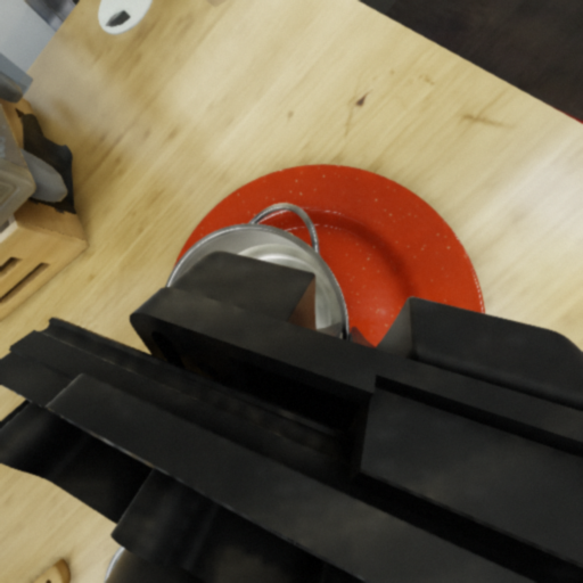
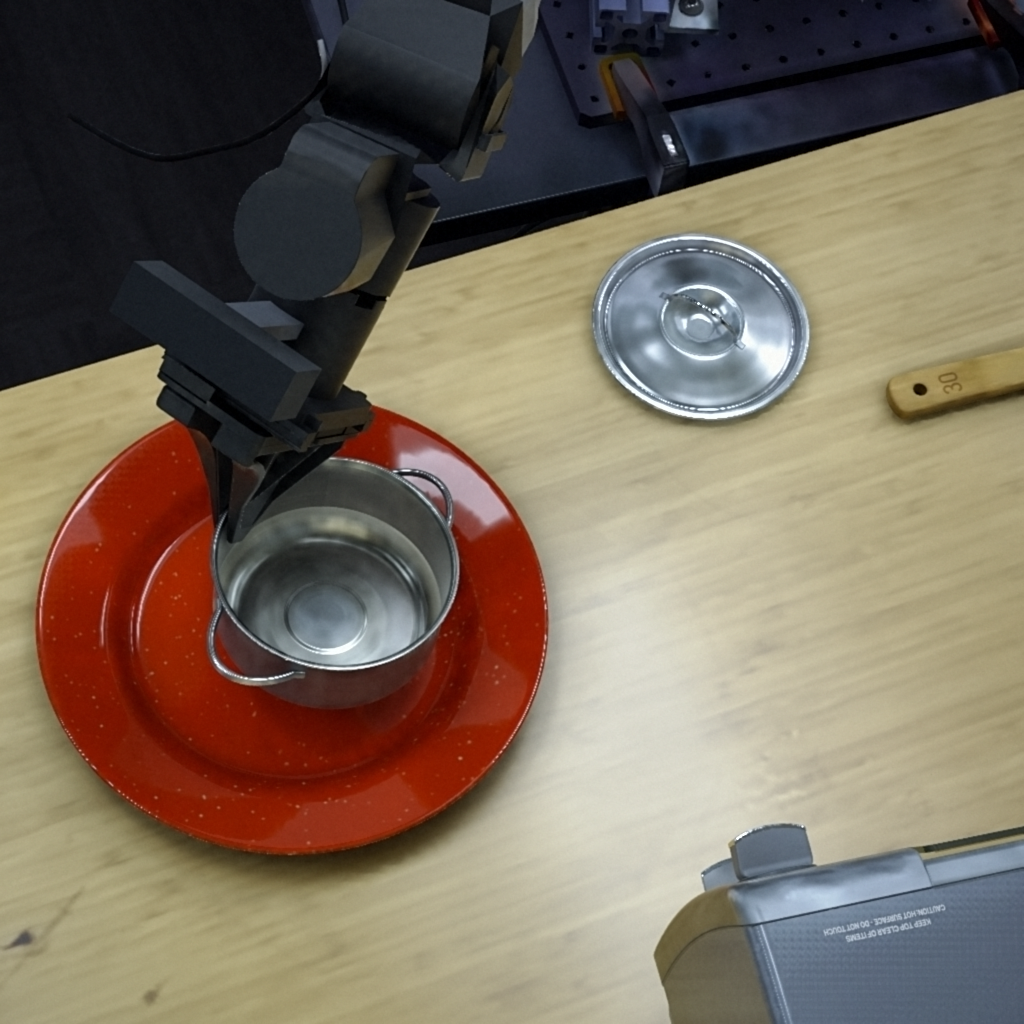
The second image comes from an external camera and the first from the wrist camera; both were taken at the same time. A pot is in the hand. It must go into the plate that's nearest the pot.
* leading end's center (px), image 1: (275, 318)
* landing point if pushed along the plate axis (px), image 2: (325, 621)
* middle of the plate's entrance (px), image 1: (297, 318)

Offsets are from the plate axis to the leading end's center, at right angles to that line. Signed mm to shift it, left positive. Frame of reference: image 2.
16.1 mm
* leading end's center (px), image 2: (325, 617)
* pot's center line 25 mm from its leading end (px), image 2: (330, 592)
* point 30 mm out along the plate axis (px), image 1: (287, 318)
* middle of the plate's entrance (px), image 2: (293, 610)
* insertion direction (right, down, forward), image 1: [0.25, 0.11, 0.96]

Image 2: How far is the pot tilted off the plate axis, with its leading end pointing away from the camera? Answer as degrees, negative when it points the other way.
-5

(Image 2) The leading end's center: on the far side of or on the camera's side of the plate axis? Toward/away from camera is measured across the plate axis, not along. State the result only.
camera's side

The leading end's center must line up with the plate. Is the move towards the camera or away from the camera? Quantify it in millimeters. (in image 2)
6.2 mm away
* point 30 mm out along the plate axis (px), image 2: (294, 583)
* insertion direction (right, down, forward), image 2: [-0.08, 0.47, 0.88]

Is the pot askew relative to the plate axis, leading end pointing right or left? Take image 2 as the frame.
left
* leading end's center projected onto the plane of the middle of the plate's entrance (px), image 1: (277, 318)
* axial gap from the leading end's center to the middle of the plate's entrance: 5.0 mm
